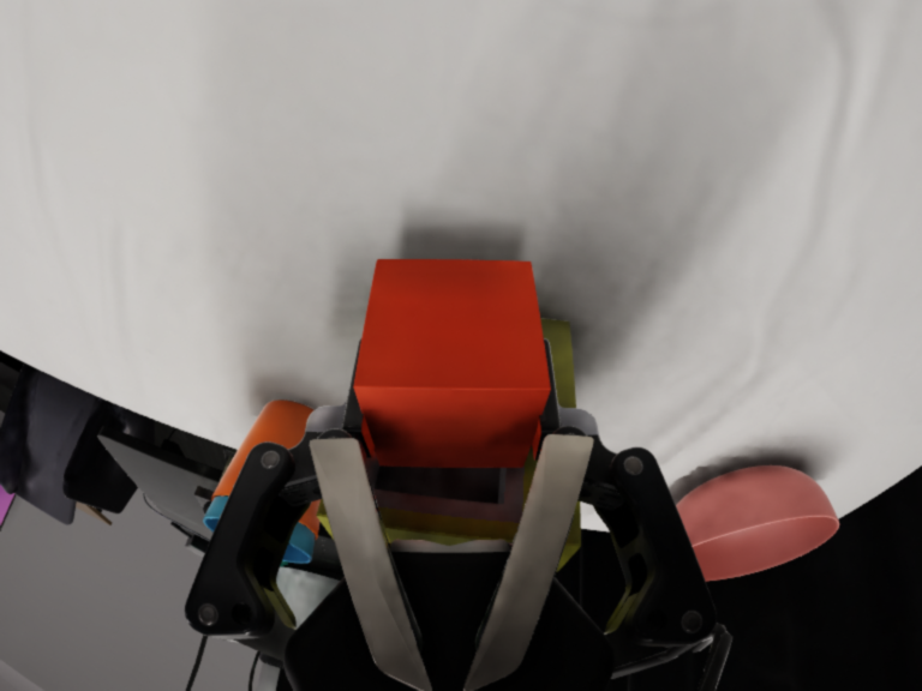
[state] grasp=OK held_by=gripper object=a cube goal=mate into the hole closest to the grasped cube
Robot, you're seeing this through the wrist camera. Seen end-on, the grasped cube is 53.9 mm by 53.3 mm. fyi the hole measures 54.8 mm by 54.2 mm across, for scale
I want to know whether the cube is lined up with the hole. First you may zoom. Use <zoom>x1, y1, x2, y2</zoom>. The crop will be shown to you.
<zoom>270, 280, 590, 600</zoom>
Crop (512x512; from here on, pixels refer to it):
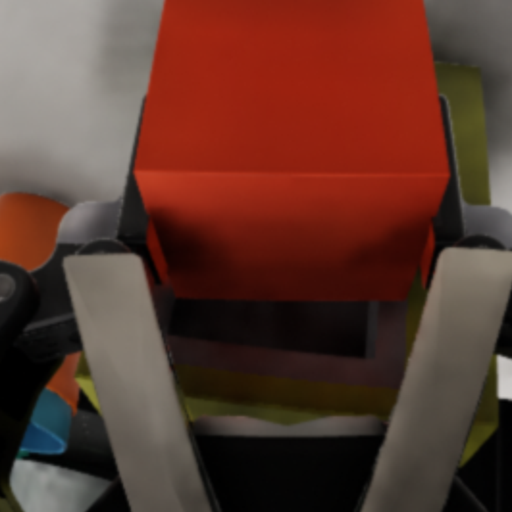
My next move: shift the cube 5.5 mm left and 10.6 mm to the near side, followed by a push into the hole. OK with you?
No. Tilt the cube's rear end 4° to the far side, pivoting on its leading end. Twist it 6° clockwise, as seen from its rear end. Then make that move, and slide it straight in.
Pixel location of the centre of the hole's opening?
x=269, y=246
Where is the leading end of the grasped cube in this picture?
x=291, y=203
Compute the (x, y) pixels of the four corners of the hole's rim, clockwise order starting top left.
x=183, y=150, x=385, y=170, x=375, y=359, x=136, y=329
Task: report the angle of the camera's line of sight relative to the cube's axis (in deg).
31°
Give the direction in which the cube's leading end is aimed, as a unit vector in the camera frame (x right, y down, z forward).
[-0.02, 0.62, 0.78]
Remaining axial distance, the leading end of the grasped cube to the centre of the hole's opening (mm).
3.3 mm
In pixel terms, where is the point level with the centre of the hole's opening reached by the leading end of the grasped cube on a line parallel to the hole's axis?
x=291, y=210
